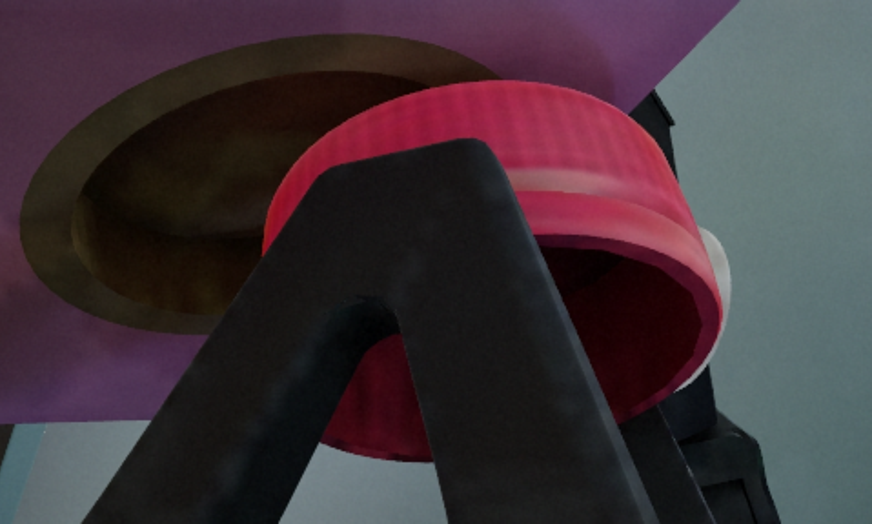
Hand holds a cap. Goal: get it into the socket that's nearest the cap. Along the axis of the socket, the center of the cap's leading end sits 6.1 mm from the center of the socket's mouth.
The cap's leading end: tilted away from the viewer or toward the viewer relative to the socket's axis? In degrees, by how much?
6° away
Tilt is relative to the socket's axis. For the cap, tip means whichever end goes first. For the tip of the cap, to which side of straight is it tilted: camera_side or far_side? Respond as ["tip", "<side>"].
["tip", "far_side"]
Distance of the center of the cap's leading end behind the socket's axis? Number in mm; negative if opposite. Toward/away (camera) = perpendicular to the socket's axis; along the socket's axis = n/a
-0.3
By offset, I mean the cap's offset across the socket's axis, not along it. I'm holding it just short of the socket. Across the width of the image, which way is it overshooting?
To the right.
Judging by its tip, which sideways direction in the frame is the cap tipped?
Right
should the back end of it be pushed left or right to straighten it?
right
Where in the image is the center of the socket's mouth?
(290, 210)
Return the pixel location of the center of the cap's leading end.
(467, 210)
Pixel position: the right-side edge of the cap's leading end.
(663, 176)
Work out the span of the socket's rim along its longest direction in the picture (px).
427
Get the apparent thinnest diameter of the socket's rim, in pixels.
230
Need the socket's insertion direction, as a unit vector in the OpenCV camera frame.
[-0.27, -0.84, 0.47]
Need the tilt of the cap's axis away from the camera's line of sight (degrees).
54
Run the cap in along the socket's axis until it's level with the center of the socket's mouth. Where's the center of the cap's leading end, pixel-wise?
(450, 161)
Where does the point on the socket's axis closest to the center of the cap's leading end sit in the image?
(302, 260)
